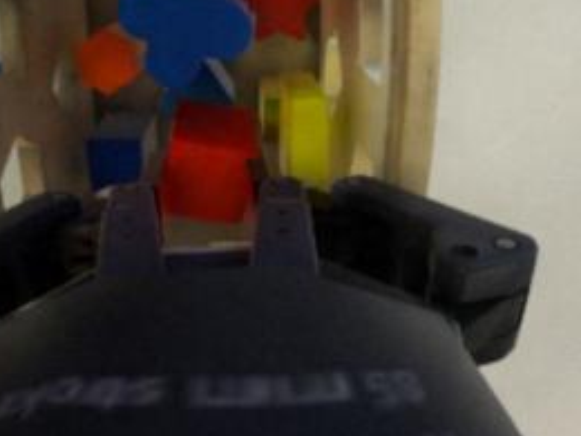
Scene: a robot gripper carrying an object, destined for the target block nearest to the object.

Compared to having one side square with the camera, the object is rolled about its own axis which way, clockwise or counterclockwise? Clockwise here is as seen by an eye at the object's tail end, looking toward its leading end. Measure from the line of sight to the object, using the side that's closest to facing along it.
clockwise
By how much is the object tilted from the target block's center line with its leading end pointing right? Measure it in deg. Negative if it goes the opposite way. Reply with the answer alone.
-5
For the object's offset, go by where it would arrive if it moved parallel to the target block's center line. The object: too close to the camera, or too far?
Too far
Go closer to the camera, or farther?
Closer.
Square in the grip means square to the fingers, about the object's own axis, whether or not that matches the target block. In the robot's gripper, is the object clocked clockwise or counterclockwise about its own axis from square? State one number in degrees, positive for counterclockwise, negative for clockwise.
-13
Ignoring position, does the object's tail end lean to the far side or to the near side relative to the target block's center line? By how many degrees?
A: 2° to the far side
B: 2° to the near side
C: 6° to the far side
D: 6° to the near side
C
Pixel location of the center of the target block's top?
(196, 105)
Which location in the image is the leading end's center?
(208, 138)
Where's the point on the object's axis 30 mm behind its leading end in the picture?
(209, 177)
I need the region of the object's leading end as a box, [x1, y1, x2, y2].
[165, 96, 254, 177]
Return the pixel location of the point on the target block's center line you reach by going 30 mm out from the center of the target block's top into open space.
(191, 126)
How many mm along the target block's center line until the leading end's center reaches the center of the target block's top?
Hard to tell at this size: roughly 15 to 39 mm. A closer look would help.
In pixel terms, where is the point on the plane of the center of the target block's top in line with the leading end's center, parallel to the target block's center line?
(212, 116)
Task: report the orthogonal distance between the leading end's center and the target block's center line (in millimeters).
8.2 mm
